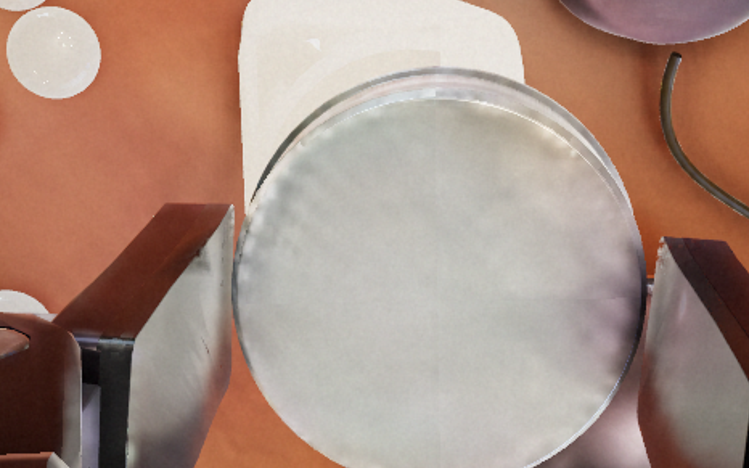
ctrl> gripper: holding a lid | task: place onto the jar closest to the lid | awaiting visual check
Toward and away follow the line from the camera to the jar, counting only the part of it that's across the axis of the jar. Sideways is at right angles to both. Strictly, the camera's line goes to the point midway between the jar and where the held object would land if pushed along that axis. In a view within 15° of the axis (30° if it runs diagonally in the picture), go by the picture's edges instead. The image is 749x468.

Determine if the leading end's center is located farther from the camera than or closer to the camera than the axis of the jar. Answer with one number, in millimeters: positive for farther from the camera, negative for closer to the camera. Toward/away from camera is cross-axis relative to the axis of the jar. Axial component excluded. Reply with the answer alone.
2
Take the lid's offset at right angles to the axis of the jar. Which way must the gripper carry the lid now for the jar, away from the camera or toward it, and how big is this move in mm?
Toward the camera, 2 mm.
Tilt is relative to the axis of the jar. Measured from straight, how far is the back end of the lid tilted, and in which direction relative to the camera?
5°, toward the camera
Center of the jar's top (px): [407, 195]
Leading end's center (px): [438, 264]
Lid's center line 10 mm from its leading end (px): [438, 295]
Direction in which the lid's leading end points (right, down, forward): [0.04, -0.24, 0.97]
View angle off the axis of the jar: 17 deg
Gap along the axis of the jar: 23 mm
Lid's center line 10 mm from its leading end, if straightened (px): [455, 295]
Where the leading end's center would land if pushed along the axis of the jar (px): [408, 209]
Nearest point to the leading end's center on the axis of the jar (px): [437, 248]
